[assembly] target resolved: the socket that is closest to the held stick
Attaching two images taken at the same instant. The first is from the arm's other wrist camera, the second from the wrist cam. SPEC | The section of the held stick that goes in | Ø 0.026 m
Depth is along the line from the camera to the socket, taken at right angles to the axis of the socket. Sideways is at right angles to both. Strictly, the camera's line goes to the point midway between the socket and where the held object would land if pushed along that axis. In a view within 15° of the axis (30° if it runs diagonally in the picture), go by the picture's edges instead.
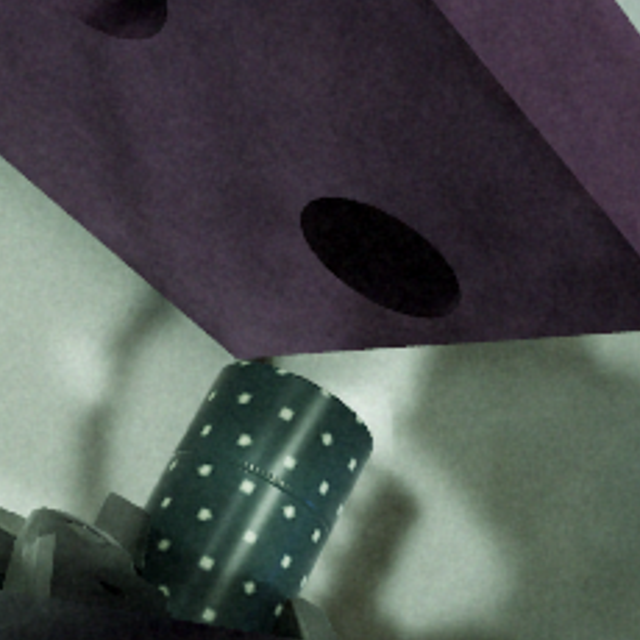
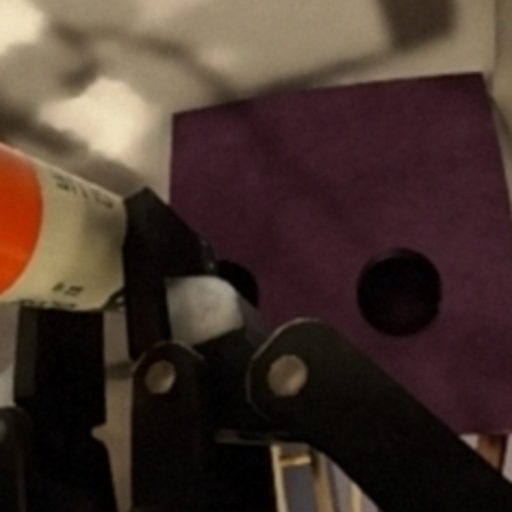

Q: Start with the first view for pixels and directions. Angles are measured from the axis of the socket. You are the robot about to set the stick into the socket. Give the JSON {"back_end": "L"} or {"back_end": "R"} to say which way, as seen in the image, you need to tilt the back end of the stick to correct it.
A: {"back_end": "L"}
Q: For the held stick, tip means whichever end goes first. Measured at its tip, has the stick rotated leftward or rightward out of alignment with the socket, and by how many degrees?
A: Leftward, 4.0°
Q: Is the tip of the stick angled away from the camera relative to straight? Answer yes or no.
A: yes
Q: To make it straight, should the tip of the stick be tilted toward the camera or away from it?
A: The tip should be tilted 3.7° toward the camera.
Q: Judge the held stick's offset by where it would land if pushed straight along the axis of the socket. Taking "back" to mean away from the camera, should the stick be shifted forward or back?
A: forward
